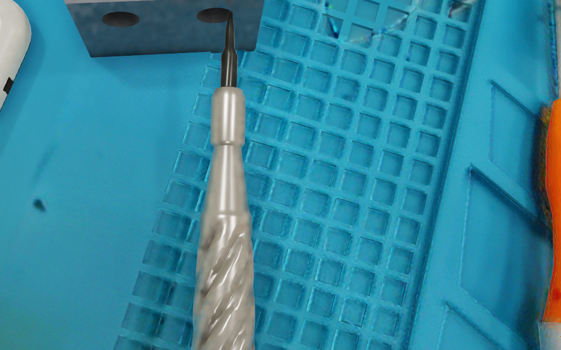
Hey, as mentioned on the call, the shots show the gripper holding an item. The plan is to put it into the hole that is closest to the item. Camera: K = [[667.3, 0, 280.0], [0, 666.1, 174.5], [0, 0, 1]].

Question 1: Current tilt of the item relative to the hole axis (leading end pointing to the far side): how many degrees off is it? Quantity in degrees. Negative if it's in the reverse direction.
-3

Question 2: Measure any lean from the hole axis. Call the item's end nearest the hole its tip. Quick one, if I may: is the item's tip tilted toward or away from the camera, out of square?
Toward

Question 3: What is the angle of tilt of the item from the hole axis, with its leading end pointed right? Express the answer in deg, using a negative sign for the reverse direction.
+6

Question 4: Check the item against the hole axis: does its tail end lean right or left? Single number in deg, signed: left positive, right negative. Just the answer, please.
+6

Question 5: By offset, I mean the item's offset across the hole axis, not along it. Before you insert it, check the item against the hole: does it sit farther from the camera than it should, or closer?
Closer
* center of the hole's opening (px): (214, 15)
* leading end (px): (230, 13)
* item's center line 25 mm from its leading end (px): (228, 121)
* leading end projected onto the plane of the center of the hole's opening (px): (230, 8)
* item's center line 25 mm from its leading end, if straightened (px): (239, 119)
